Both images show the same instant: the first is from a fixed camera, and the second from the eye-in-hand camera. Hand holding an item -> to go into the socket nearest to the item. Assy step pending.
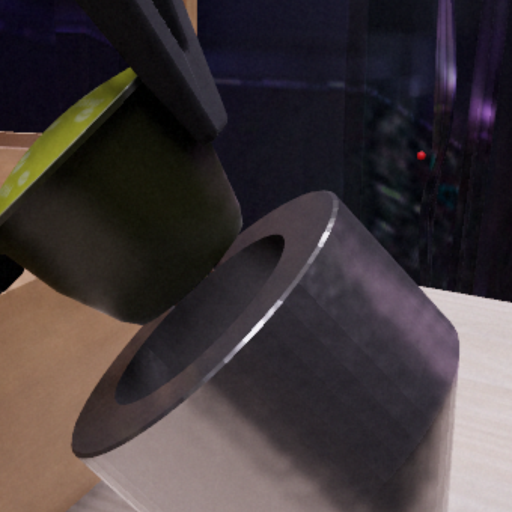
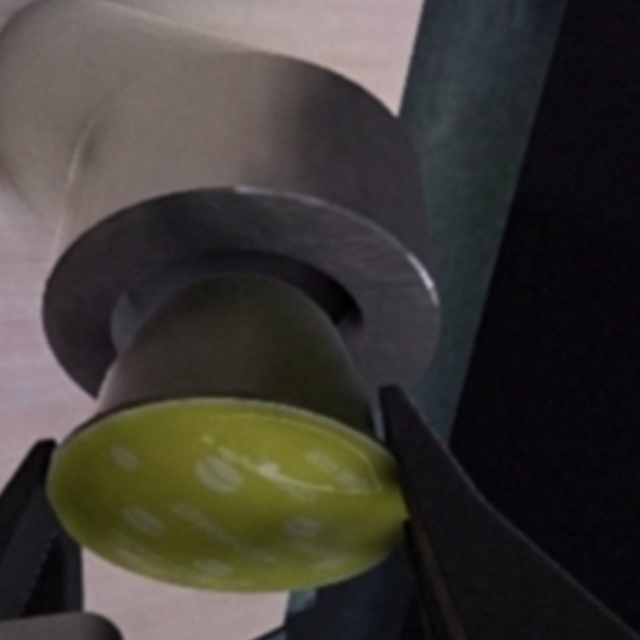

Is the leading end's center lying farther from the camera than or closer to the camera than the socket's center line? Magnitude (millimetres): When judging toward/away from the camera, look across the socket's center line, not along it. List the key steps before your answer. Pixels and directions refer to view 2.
View 2: leading end at (239, 328), socket at (237, 337)
View 1: leading end at (193, 275), socket at (197, 317)
Let g be the gap along the axis, d the offset away from view 2's camera, and s the offset to the right in view 2
s ≈ 0.2 mm
In view 2 it looks -1.6 mm out along the axis: 0.77 g + 0.64 d = -1.6
In view 1 it looks 6.5 mm out along the axis: 0.97 g - 0.18 d - 0.13 s = 6.5
Solving: g = 5.1 mm, d = -8.7 mm
=> closer, 8.7 mm
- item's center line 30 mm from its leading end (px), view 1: (83, 165)
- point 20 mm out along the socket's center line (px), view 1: (124, 244)
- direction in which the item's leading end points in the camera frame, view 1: [0.68, 0.68, 0.28]
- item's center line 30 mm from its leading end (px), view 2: (229, 480)
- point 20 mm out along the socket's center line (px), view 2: (233, 430)
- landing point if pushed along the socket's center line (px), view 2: (240, 305)
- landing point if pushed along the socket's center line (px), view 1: (210, 293)
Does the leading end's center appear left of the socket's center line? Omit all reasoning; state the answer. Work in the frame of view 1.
no
